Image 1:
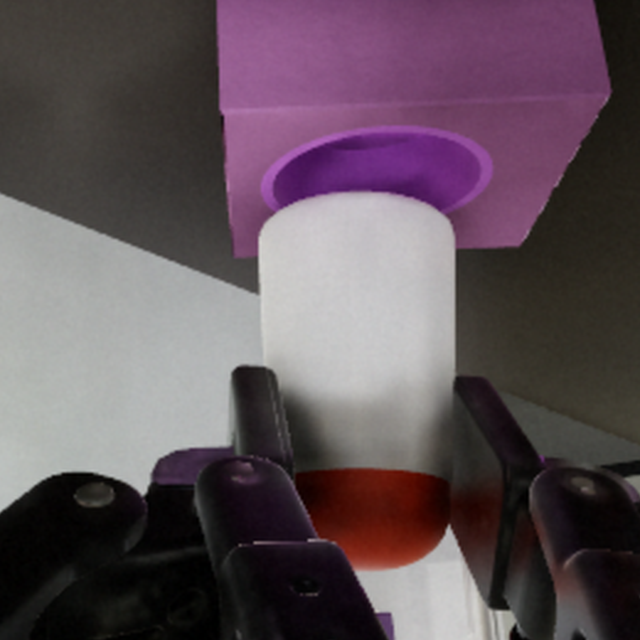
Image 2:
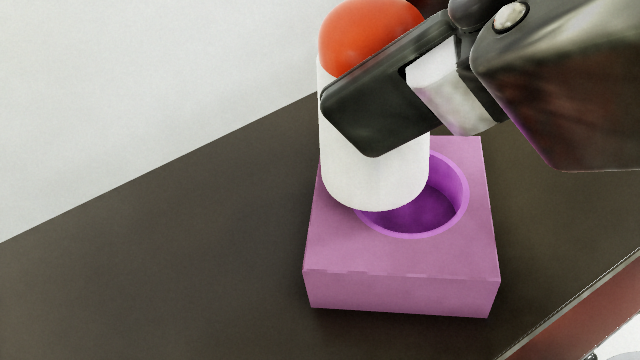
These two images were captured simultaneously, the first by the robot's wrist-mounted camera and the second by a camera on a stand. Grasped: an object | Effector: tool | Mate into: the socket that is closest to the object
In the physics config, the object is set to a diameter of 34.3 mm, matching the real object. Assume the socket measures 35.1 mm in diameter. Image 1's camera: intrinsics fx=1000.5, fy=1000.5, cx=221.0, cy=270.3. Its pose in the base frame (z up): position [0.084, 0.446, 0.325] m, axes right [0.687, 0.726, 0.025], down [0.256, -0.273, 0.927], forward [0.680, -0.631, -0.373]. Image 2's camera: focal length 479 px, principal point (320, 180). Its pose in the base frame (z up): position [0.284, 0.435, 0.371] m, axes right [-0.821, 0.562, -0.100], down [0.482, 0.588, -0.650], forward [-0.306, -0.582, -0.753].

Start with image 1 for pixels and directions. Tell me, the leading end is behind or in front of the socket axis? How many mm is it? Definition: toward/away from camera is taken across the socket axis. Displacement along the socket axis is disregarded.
behind, 10 mm
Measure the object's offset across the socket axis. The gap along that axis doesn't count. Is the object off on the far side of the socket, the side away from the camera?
Yes
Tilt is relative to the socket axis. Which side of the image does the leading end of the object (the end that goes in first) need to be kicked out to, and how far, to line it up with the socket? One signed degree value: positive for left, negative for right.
3°
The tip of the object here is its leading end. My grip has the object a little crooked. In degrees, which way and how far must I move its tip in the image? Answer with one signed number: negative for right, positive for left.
3°
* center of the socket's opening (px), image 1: (375, 183)
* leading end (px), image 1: (354, 229)
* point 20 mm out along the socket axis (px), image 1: (385, 293)
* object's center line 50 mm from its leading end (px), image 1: (361, 513)
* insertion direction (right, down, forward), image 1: [-0.02, -0.93, 0.37]
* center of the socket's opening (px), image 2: (407, 188)
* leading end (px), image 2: (374, 174)
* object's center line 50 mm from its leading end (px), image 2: (372, 36)
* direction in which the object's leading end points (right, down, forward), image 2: [0.09, 0.69, 0.72]
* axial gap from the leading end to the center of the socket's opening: 4 mm
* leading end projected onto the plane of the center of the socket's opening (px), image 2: (374, 181)
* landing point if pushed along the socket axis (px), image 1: (353, 211)
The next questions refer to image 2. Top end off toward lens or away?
away
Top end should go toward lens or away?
toward
